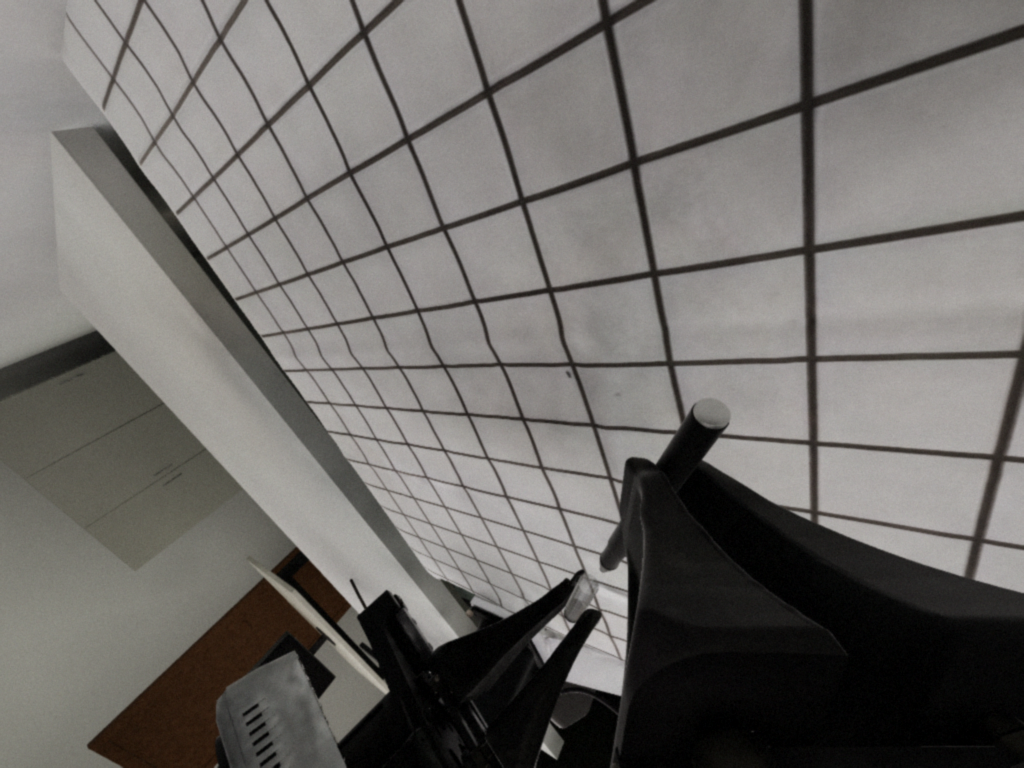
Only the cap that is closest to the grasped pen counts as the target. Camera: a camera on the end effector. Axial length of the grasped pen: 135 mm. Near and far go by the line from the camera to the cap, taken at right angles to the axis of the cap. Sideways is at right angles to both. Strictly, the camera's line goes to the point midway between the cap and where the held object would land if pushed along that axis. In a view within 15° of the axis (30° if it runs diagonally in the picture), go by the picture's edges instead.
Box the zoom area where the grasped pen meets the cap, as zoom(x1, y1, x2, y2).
zoom(560, 530, 660, 630)
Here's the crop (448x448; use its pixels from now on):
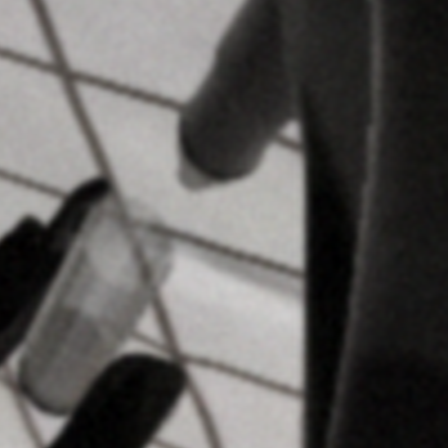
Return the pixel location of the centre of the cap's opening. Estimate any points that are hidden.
[128, 243]
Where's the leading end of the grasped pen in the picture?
[193, 174]
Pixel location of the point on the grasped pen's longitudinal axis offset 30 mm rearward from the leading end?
[249, 93]
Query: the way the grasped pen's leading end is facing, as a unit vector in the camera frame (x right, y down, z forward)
[0.00, 0.62, 0.79]
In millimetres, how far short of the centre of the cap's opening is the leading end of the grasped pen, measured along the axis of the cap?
1.4 mm
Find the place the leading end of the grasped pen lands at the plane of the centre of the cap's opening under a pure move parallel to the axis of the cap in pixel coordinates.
[190, 179]
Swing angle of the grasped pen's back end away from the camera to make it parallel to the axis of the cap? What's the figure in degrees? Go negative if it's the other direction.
9.2
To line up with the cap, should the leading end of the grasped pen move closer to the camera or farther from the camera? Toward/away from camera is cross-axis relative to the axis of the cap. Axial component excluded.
closer
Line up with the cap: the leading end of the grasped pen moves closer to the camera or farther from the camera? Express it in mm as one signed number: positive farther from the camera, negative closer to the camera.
-9.9
